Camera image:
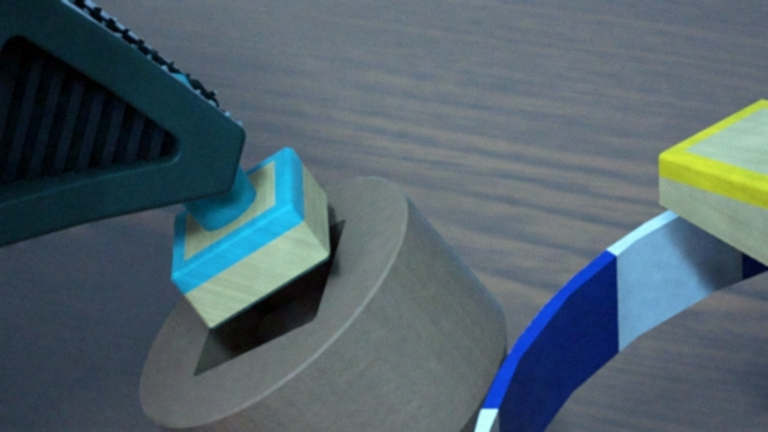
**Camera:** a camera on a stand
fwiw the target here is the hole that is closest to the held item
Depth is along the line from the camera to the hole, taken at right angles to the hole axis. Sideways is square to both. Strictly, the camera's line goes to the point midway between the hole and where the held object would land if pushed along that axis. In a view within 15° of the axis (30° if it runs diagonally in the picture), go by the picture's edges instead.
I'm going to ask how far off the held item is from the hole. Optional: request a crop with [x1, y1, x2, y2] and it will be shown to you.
[140, 62, 510, 432]
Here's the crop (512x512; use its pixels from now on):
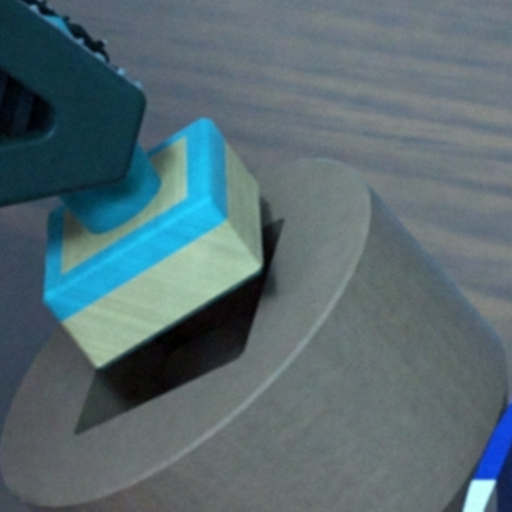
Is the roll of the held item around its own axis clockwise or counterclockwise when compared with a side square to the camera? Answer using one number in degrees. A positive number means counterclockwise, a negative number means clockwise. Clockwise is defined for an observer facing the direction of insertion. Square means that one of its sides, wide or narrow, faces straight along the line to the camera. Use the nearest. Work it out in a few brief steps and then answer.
Across its leading end, its midline runs from (98, 329) to (264, 228)
Square to the camera, that would run from (101, 339) to (260, 219)
So it's rolled about 15° clockwise
Final answer: -15
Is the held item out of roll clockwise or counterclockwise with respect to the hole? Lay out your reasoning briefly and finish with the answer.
Across its leading end, its midline runs from (98, 329) to (264, 228)
Matched to the hole, that would run from (103, 313) to (260, 244)
So it's rolled about 18° counterclockwise
Final answer: Counterclockwise
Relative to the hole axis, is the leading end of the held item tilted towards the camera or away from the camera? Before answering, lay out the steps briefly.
If it were straight, the held item would be seen about 66° from end-on
It's seen about 69° from end-on
Its rear end leans 69 - 66 = 3° away from the camera, so its leading end points towards the camera
Final answer: Towards
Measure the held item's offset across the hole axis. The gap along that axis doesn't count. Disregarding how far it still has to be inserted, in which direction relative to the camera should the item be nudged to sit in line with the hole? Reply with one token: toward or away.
away
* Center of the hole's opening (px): (179, 325)
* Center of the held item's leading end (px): (181, 279)
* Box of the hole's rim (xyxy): [72, 215, 286, 437]
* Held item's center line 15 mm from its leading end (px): (127, 208)
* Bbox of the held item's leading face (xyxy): [97, 186, 266, 375]
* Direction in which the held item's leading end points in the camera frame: [0.55, 0.75, 0.38]
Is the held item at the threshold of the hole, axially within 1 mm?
No
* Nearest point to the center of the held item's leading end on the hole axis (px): (148, 290)
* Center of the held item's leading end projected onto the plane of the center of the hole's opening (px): (213, 314)
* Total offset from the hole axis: 7.5 mm
